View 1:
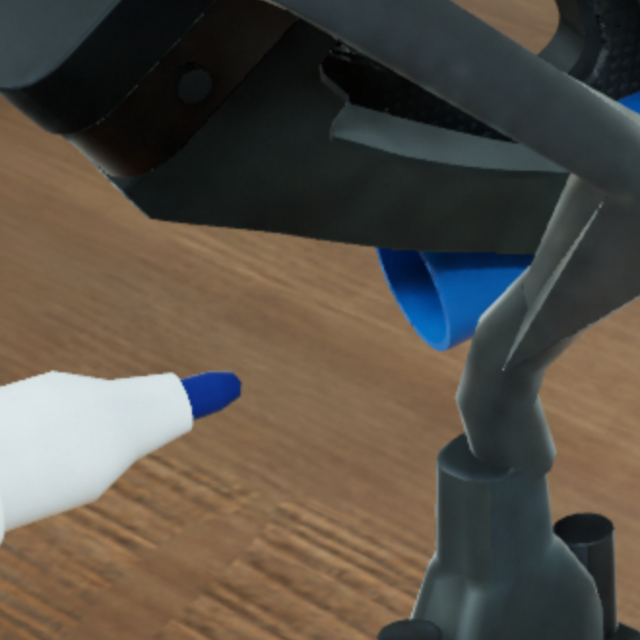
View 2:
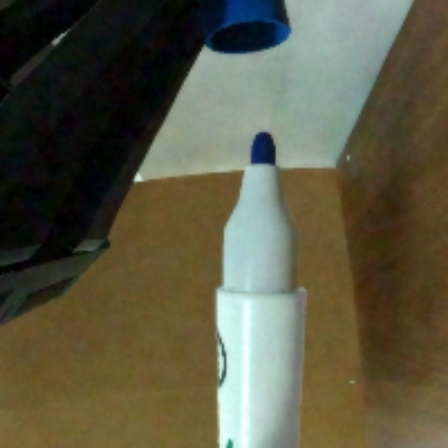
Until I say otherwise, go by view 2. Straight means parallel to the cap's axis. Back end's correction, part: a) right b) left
a
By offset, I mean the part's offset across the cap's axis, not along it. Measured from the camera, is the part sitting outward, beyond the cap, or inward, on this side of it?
Inward
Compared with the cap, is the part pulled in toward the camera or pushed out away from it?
Pulled in
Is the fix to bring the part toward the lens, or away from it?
Away from the lens, 4 mm.
